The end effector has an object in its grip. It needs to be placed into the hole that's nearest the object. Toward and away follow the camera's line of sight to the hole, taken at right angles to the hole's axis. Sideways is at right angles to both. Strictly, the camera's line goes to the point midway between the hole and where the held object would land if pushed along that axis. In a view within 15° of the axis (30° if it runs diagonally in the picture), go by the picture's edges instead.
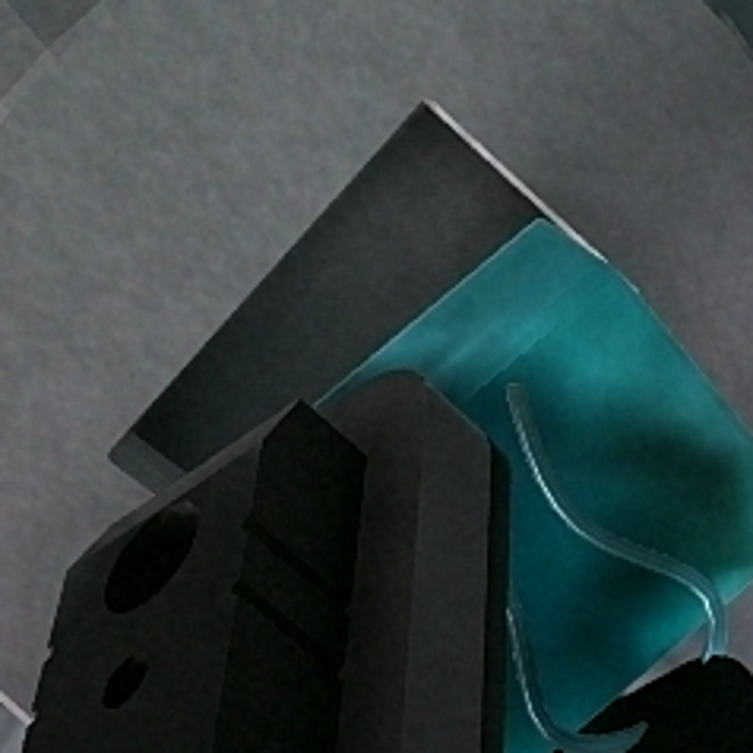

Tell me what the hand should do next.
Swing the object's rear end 10.2° away from the viewer, pivoting on its leading end. Turn it 9.8° anticlockwise, as seen from its rear end. Shift the object 2.2 mm toward the viewer. Then push it straight in.
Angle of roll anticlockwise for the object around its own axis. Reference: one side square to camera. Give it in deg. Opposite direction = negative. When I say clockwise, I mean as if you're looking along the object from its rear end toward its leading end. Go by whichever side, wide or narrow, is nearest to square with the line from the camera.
-2.6
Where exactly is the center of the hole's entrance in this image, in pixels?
(382, 373)
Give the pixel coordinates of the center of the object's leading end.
(453, 458)
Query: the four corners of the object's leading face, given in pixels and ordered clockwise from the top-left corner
(194, 492), (533, 209), (699, 426), (374, 700)
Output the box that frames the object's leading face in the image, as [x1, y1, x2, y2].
[194, 209, 699, 700]
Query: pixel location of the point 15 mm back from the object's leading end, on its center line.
(531, 545)
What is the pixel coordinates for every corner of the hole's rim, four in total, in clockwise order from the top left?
(426, 95), (642, 294), (340, 631), (103, 457)
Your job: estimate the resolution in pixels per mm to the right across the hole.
14.7
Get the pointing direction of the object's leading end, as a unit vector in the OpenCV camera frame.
[-0.23, -0.19, 0.95]
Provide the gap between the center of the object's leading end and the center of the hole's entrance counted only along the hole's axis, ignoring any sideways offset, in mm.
9.5 mm
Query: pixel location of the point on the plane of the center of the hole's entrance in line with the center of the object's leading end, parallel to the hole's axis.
(397, 395)
